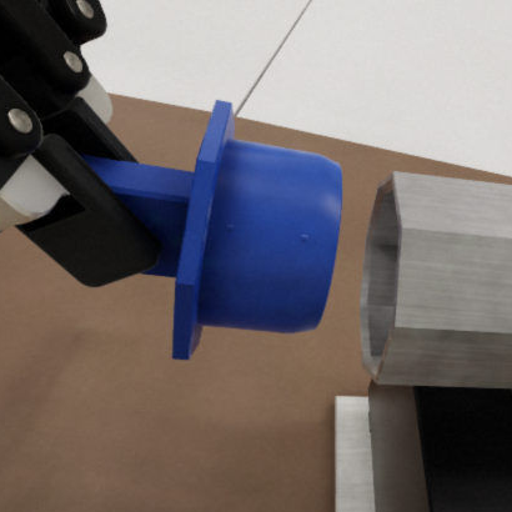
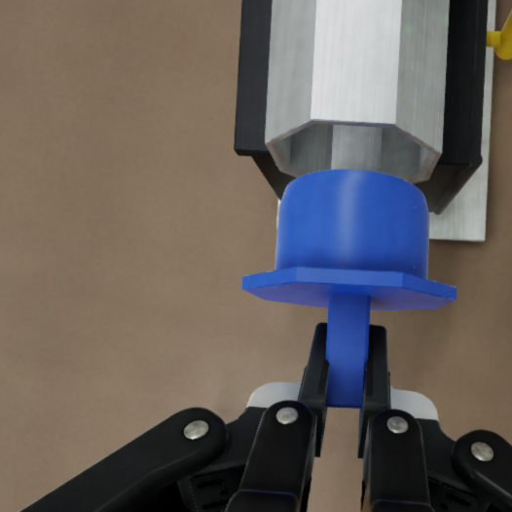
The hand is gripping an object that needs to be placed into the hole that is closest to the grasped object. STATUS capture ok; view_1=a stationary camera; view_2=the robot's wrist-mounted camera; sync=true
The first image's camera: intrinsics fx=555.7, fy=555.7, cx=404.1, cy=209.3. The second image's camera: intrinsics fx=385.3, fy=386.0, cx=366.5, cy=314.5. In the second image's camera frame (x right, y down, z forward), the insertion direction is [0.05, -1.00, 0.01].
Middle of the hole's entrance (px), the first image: [376, 274]
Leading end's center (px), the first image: [325, 245]
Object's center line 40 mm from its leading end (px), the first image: [170, 224]
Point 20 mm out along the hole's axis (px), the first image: [308, 269]
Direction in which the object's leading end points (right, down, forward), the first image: [0.96, 0.15, 0.25]
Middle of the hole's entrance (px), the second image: [354, 163]
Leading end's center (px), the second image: [355, 200]
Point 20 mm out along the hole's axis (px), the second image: [351, 219]
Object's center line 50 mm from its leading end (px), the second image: [347, 353]
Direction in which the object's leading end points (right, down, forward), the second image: [0.05, -1.00, 0.08]
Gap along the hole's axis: 16.5 mm
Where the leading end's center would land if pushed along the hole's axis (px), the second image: [358, 150]
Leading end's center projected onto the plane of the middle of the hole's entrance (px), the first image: [384, 250]
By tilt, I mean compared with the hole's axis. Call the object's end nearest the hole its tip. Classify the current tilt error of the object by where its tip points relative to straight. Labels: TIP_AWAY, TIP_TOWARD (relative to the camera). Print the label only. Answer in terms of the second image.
TIP_AWAY
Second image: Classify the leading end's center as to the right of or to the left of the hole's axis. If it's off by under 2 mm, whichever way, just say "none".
none
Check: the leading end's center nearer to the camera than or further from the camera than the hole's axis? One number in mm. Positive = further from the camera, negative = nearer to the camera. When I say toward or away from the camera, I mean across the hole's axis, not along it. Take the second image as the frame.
-11.2
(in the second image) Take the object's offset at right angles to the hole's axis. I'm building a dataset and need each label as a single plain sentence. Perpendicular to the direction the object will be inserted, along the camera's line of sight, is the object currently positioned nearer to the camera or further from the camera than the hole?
It is positioned nearer to the camera.
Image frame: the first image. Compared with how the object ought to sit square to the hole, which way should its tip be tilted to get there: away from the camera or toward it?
Toward it
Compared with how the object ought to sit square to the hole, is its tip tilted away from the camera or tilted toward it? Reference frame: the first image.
Away from the camera
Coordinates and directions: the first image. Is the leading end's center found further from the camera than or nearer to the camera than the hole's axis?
Nearer
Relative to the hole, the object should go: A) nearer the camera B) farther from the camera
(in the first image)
B
